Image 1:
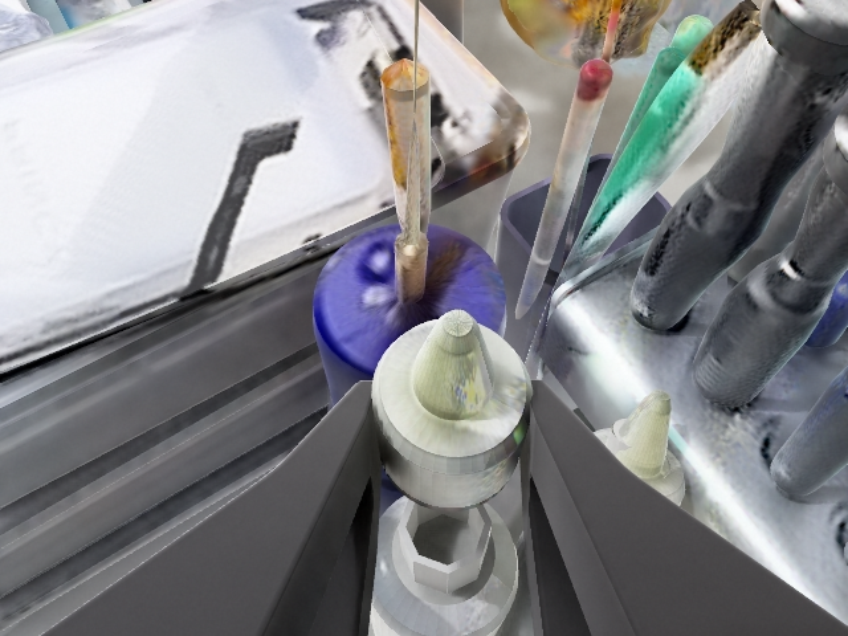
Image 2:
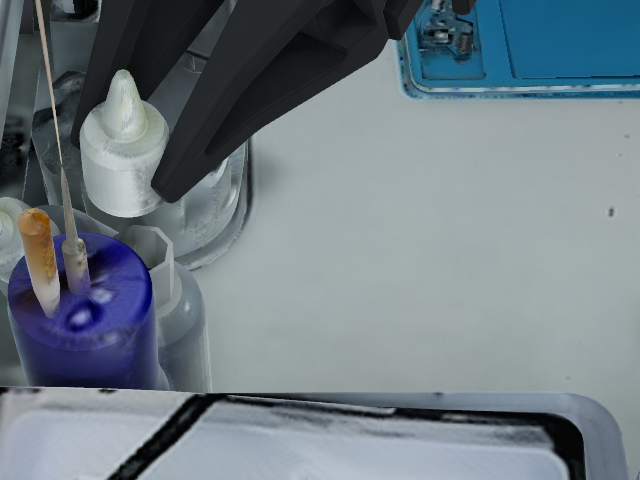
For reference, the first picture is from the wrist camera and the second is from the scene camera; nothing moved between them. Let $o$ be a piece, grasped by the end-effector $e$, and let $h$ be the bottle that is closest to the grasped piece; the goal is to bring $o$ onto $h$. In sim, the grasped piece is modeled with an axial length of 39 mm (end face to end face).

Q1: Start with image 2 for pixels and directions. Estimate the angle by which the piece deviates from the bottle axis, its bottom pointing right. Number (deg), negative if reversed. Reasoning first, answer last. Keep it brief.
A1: Bottom at x=128, y=183
30 mm back along its center line: x=125, y=103
If it were straight, that would be at x=123, y=105
The difference has a component of 1.3 px right
At about 4.16 px/mm, that's 1.3 / 4.16 = 0.3 mm
Its upper end leans asin(0.3 / 30) = 1° that way, so its bottom points left
Final answer: -1
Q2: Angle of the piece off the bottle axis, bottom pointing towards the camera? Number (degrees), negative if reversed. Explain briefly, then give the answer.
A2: Bottom at x=128, y=183
30 mm back along its center line: x=125, y=103
If it were straight, that would be at x=123, y=105
The difference has a component of 1.1 px away from the camera
At about 3.07 px/mm, that's 1.1 / 3.07 = 0.4 mm
Its upper end leans asin(0.4 / 30) = 1° that way, so its bottom points towards the camera
Final answer: +1
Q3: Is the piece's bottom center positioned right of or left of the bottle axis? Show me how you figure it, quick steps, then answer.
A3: Bottom at x=128, y=183, bottle at x=141, y=250
Gap along the axis ≈ 33.2 mm
Pushed straight on, it lands at x=133, y=258
Its miss has a component of 8.6 px left
Scale that way ≈ 3.64 px/mm
Offset = 8.6 / 3.64 = 2.4 mm
Final answer: Left
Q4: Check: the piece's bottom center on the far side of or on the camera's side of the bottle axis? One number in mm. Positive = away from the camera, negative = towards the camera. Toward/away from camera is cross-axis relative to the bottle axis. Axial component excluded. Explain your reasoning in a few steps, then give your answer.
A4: Image 2: bottom at x=128, y=183, bottle at x=141, y=250
Image 1: bottom at x=447, y=442, bottle at x=444, y=525
Let g be the gap along the axis, d the offset away from image 2's camera, and s the offset to the right in image 2
s ≈ -2.4 mm
In image 2 it looks 17.4 mm out along the axis: 0.6 g + 0.8 d = 17.4
In image 1 it looks 12.7 mm out along the axis: 0.28 g - 0.74 d - 0.61 s = 12.7
Solving: g = 32.7 mm, d = -2.8 mm
Final answer: -2.8
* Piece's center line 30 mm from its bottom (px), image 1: x=450, y=355
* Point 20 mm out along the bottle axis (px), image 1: x=445, y=491
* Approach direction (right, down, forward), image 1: [0.01, 0.52, 0.86]
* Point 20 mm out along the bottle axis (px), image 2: x=138, y=205
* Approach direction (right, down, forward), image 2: [-0.07, 0.60, 0.80]
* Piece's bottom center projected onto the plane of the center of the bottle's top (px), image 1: x=445, y=506
